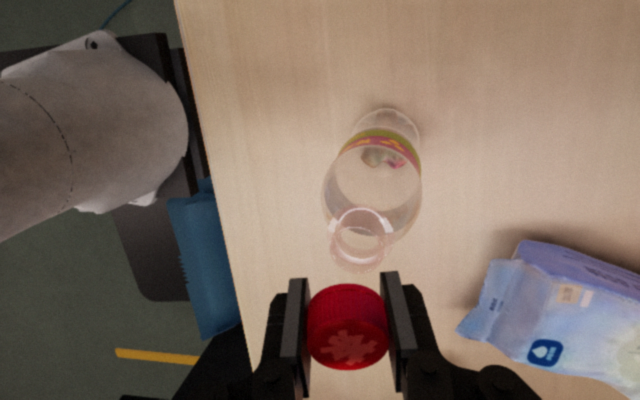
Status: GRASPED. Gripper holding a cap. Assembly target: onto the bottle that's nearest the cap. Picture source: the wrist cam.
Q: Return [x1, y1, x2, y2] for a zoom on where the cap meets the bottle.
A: [260, 190, 440, 370]
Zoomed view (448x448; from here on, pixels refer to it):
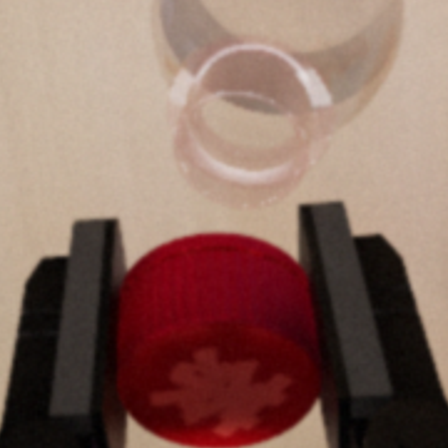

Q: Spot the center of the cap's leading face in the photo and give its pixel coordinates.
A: (214, 300)

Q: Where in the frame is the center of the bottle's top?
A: (239, 151)

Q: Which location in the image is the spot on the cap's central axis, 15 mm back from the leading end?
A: (220, 384)

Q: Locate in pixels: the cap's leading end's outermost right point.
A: (308, 309)

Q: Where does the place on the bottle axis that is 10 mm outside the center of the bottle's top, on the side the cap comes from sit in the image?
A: (232, 178)

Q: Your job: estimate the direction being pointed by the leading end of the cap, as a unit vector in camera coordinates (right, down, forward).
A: [0.00, -0.55, 0.83]

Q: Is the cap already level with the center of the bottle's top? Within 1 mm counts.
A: No

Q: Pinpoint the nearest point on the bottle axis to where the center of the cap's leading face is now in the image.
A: (211, 260)

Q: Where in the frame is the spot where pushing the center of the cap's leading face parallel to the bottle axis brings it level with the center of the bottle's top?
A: (241, 185)

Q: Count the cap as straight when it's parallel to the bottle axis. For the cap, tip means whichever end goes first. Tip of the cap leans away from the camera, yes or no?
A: No

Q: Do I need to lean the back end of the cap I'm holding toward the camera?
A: Yes.

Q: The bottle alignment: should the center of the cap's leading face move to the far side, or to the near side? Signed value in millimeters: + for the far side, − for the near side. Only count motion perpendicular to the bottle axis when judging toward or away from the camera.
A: -7

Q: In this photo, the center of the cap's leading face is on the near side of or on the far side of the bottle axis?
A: Far side

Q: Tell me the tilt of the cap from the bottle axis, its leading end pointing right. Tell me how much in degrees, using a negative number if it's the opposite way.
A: -13
